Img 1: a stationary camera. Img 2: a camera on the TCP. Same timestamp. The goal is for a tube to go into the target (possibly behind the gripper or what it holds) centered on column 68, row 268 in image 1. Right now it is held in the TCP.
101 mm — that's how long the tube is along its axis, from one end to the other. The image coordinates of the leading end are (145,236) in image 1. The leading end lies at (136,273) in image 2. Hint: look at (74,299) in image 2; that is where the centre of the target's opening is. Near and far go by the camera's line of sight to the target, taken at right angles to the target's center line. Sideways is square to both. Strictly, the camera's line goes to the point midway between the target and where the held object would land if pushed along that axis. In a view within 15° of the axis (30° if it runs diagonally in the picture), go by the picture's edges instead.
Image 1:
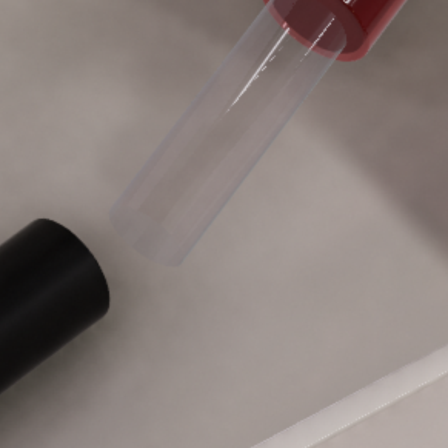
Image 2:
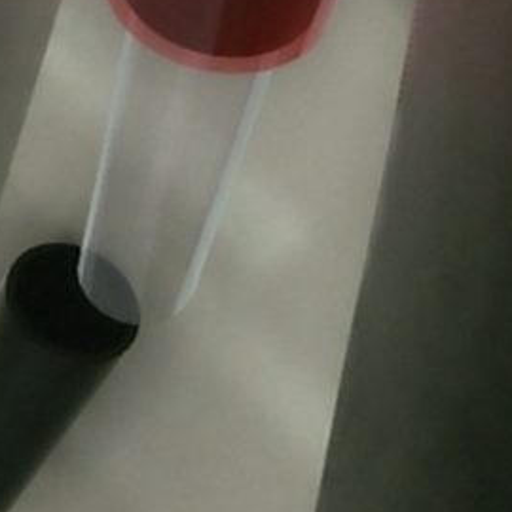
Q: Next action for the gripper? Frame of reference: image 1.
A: Tilt the tube's back end 14.6 deg down in the image and 5.7 deg away from the camera, pivoting on its leading end. Shift the tube 0.002 m up in the image and 0.003 m away from the camera. Then slide it straight in.
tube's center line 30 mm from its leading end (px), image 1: (291,45)
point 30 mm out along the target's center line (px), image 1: (252,131)
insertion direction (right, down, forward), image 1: [-0.70, 0.54, -0.46]
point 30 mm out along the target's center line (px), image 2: (216,79)
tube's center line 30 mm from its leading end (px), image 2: (202,42)
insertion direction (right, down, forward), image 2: [-0.32, 0.58, 0.75]
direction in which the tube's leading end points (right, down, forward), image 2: [-0.07, 0.53, 0.84]
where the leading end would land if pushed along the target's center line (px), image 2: (98,328)
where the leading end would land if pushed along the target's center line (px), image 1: (89,278)
